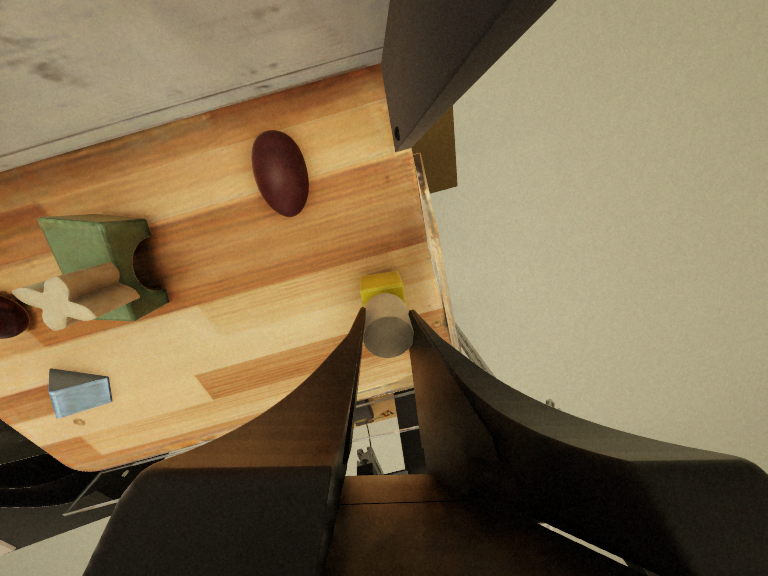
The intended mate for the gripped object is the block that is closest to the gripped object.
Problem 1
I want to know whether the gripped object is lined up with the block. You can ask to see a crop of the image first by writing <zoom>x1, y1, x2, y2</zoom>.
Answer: <zoom>330, 240, 430, 340</zoom>
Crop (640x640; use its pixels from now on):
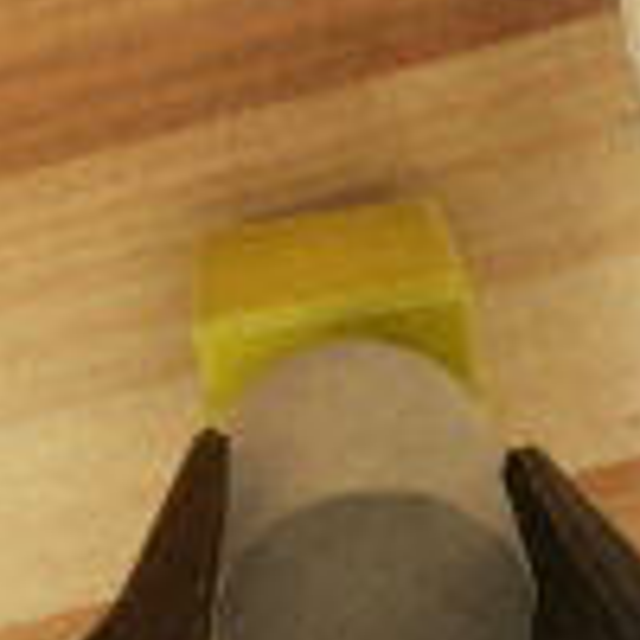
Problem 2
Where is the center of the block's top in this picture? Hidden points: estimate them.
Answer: (349, 424)
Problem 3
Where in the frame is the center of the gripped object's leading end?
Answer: (352, 461)
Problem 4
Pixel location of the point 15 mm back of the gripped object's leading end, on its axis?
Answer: (362, 537)
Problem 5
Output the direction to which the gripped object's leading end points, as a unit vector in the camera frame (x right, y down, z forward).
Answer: [-0.06, -0.39, 0.92]
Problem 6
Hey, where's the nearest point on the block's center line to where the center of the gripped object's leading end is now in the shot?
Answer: (351, 434)
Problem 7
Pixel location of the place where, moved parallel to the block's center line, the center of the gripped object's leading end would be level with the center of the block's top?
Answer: (350, 450)
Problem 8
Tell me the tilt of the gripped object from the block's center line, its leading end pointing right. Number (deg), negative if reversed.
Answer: 1
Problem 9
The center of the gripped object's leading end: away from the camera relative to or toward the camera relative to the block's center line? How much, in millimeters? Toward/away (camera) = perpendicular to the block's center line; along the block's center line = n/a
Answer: away, 3.1 mm
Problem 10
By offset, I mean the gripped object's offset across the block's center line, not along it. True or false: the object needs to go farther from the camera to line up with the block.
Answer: False
